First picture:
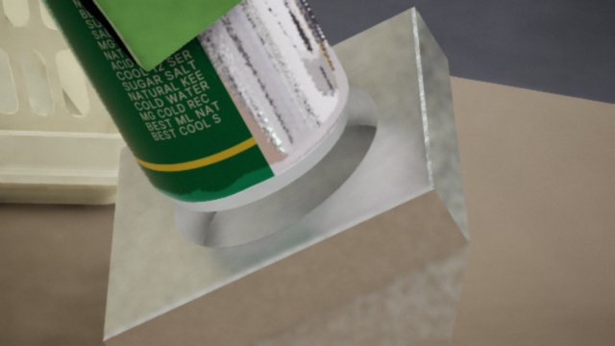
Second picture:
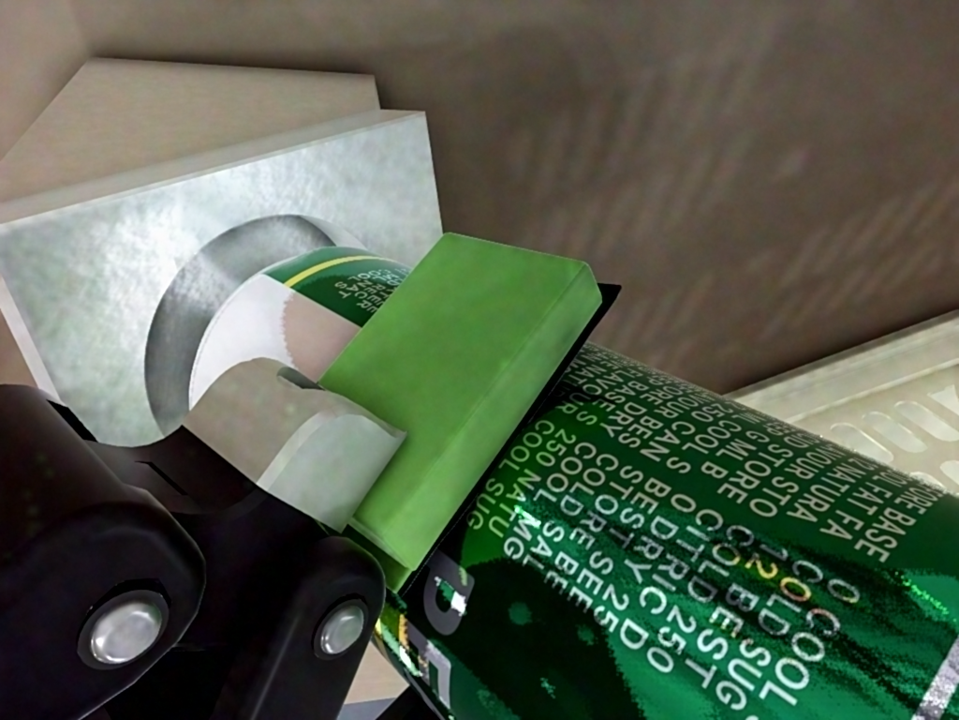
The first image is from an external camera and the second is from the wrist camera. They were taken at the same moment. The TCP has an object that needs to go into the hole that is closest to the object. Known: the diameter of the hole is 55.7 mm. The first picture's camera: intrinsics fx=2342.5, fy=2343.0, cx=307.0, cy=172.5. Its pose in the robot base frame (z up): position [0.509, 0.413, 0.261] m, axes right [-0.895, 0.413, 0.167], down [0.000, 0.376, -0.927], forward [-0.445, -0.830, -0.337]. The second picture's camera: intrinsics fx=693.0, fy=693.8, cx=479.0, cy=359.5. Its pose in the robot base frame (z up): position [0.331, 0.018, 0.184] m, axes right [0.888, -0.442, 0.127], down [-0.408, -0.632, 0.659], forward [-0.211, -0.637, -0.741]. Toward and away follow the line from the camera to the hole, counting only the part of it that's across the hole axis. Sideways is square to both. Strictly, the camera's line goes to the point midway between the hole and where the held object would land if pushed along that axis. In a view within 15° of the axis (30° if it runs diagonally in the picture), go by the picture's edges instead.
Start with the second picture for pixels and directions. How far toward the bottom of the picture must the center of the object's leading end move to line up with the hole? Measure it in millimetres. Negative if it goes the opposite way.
-1
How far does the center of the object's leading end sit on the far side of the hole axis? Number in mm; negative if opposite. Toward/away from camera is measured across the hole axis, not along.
+4
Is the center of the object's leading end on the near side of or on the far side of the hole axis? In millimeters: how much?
far side, 4 mm
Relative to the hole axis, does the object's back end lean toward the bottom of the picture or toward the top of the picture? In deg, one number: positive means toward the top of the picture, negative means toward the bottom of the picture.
-4.6
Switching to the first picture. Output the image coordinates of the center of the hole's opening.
[274, 164]
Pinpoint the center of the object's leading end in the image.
[259, 149]
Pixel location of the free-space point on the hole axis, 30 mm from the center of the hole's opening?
[210, 70]
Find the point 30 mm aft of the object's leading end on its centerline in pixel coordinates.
[202, 49]
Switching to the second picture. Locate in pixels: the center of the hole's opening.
[286, 353]
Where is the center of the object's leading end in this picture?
[309, 367]
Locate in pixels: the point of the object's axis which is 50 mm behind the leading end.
[470, 477]
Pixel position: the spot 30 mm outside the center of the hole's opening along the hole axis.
[376, 397]
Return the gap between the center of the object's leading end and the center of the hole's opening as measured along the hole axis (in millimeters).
4 mm
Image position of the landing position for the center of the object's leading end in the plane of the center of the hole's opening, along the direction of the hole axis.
[299, 362]
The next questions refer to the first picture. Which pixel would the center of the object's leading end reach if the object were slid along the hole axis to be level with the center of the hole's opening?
[267, 160]
